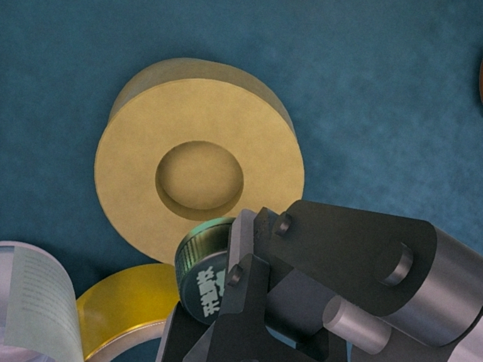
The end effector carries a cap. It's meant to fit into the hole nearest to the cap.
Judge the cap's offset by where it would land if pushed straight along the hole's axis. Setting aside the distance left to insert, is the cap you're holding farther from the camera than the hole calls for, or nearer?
Farther

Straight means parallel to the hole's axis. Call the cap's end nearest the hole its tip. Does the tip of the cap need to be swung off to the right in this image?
Yes.

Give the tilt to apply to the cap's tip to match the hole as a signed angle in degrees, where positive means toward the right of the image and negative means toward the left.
+12°

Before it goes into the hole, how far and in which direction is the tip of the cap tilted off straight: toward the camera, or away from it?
3° toward the camera

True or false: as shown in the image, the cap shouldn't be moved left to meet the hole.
False

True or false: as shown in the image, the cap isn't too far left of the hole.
True
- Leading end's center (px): x=222, y=257
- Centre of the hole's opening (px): x=199, y=182
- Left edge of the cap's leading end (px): x=174, y=259
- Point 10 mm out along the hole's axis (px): x=197, y=194
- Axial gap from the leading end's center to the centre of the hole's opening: 3.42 cm
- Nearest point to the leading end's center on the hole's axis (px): x=192, y=228
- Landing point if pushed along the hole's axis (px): x=224, y=207
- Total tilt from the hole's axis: 13°
